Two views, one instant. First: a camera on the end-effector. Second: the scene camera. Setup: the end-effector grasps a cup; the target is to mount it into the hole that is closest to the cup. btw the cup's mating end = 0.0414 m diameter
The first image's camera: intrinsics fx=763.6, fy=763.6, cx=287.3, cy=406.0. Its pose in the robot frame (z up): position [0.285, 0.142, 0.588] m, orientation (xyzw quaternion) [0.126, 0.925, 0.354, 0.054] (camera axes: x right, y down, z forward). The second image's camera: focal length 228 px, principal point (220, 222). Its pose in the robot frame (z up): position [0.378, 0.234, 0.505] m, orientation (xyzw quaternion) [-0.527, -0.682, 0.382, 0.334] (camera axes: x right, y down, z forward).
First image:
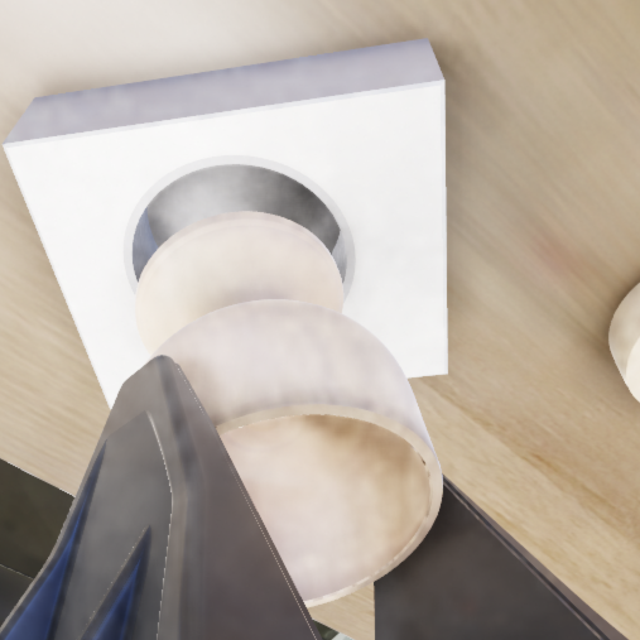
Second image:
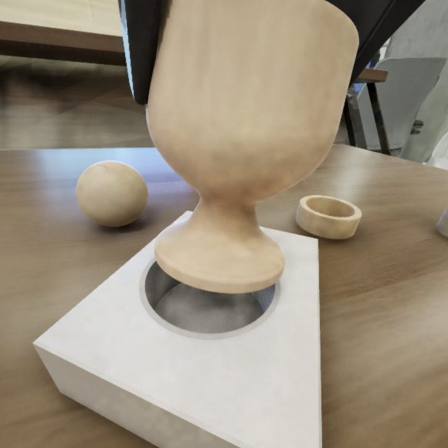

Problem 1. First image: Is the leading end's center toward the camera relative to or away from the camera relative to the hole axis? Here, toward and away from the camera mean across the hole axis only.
away

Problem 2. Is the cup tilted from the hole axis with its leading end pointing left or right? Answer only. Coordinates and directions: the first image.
left

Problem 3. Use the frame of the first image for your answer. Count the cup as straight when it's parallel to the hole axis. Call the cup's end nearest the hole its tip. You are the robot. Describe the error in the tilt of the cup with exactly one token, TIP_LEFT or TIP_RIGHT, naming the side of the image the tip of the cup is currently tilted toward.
TIP_LEFT
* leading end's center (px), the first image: (239, 303)
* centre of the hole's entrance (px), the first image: (239, 265)
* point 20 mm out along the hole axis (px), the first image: (233, 321)
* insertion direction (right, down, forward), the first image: [0.01, -0.67, 0.74]
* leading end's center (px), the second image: (219, 253)
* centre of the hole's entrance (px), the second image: (211, 275)
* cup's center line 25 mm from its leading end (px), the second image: (231, 177)
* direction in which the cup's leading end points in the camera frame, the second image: [-0.14, 0.93, 0.33]
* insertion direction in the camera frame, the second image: [-0.05, 0.87, 0.48]
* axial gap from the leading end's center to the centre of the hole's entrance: 10.2 mm
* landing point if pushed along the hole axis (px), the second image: (218, 277)
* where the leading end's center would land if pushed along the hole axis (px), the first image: (242, 276)

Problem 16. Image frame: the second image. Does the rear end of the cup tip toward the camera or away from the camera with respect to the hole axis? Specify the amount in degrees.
9 degrees away

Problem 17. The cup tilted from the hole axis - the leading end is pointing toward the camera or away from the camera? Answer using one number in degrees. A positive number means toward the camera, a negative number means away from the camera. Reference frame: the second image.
9
